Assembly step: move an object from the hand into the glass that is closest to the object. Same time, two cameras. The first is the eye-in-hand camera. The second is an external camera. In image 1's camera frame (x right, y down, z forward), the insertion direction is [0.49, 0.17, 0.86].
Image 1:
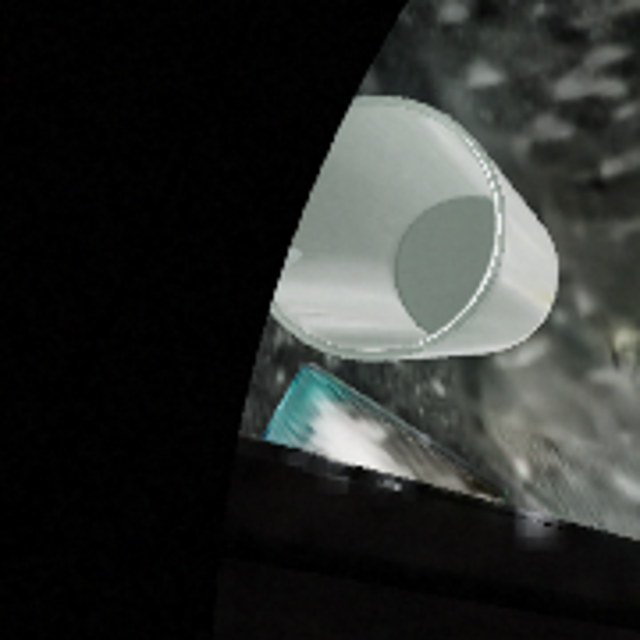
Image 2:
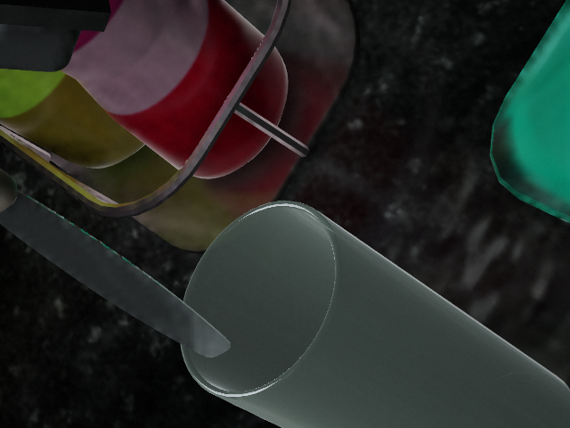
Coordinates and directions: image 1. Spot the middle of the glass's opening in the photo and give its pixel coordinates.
(365, 225)
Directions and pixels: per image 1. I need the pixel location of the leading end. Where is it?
(287, 248)
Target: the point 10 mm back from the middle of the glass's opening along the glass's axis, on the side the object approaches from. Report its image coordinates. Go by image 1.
(353, 220)
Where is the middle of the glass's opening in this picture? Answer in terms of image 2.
(257, 297)
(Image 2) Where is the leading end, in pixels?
(222, 352)
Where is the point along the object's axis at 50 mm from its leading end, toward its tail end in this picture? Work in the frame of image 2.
(133, 296)
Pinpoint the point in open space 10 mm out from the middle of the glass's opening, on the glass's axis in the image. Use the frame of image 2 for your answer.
(236, 286)
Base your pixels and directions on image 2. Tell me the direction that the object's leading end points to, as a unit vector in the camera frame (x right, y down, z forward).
[0.50, 0.38, 0.78]
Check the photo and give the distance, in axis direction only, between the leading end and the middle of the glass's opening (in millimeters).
2.9 mm
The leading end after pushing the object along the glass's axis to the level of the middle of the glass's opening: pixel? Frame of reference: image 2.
(228, 355)
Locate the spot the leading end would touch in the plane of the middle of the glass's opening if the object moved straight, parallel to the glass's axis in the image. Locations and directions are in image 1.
(291, 249)
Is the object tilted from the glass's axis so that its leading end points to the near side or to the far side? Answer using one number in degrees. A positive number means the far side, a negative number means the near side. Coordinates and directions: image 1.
7
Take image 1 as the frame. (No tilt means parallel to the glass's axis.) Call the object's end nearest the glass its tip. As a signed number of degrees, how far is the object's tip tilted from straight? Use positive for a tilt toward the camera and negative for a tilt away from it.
-7°
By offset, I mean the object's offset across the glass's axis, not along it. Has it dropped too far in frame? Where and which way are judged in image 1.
Yes
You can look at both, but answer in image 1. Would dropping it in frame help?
No
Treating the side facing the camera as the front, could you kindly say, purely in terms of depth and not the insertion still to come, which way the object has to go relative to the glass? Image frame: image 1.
Toward the front
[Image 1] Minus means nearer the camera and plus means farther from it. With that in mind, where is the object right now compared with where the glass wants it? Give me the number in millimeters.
+17.0 mm
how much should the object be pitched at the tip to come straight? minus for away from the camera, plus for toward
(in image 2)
+9°
